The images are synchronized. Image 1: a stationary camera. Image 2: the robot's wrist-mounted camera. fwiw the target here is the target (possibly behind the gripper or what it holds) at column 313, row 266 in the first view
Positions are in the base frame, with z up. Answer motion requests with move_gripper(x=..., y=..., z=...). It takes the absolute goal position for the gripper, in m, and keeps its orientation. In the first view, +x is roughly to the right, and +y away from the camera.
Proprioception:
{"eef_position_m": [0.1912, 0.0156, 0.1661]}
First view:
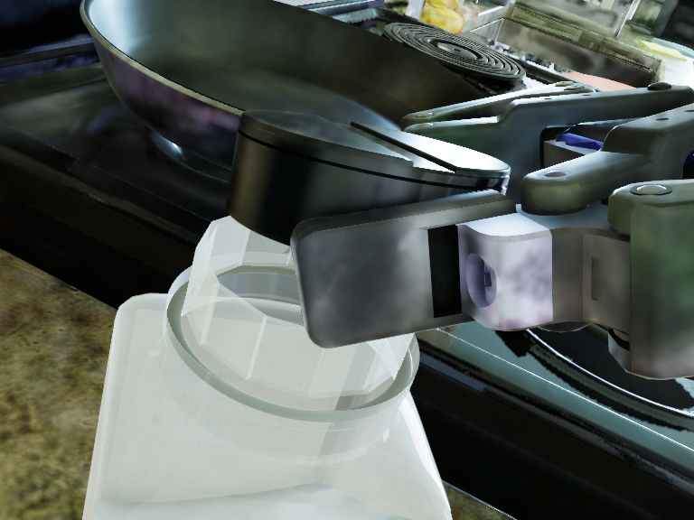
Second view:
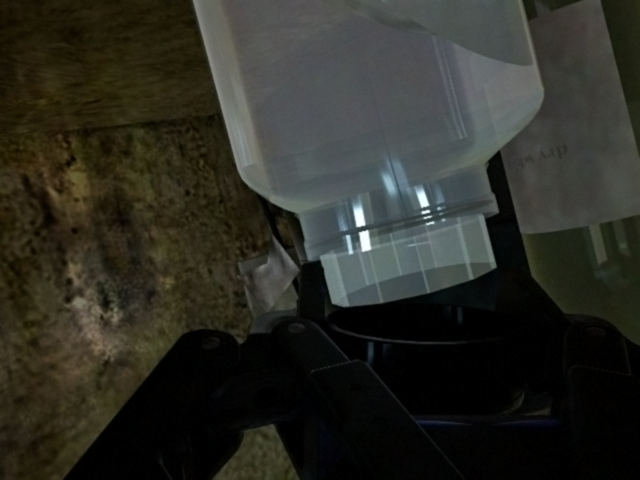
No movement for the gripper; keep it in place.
move_gripper(x=0.1912, y=0.0156, z=0.1661)
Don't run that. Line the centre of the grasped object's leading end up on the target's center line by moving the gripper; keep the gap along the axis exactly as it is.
move_gripper(x=0.1844, y=0.0127, z=0.1661)
